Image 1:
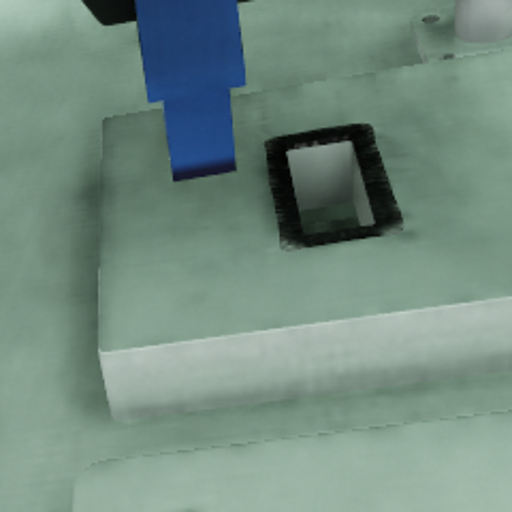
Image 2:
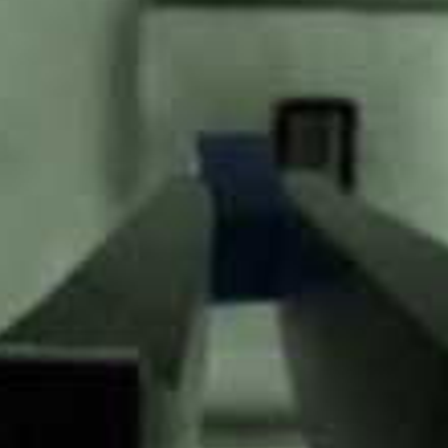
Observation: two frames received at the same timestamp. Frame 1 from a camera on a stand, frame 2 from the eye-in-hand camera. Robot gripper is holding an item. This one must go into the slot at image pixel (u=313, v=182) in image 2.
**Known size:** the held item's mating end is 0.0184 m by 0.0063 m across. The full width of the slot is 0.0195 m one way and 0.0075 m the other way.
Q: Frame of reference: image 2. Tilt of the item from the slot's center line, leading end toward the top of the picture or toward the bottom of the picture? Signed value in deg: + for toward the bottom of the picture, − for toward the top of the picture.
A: -6

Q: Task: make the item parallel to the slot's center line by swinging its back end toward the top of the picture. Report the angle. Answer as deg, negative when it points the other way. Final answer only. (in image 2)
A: 6

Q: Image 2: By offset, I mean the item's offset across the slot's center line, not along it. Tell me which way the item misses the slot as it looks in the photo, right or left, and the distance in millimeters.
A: Left, 13.3 millimeters

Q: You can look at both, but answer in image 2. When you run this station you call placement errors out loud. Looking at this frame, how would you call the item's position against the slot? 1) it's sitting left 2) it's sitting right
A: 1

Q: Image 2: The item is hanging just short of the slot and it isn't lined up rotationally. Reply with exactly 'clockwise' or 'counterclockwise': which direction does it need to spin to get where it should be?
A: clockwise

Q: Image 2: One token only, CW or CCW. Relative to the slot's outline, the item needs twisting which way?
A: CW

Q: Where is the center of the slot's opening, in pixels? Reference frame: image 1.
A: (328, 182)

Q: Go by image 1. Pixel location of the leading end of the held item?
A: (195, 125)

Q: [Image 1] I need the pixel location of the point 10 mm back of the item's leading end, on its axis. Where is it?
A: (185, 37)

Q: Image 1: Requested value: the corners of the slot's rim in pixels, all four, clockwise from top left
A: (284, 145), (351, 134), (377, 224), (302, 235)

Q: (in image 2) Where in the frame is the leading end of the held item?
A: (224, 194)

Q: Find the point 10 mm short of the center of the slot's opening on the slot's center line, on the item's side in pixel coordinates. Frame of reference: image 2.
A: (325, 193)

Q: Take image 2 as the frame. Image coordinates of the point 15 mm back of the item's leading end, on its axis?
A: (235, 227)

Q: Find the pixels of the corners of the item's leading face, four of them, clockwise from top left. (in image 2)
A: (199, 126), (248, 125), (248, 259), (200, 261)

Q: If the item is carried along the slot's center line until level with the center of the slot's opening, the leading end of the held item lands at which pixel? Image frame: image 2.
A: (219, 184)

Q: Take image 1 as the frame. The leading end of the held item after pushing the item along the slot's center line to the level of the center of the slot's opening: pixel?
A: (204, 203)

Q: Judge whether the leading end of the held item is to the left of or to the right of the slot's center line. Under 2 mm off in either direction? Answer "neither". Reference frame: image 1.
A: Left

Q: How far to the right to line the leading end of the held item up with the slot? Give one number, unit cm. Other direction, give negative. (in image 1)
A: 1.33

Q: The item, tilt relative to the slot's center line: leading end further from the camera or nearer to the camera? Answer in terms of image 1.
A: Further

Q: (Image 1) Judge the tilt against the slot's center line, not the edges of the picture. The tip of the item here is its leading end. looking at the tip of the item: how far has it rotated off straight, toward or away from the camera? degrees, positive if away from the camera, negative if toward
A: +6°
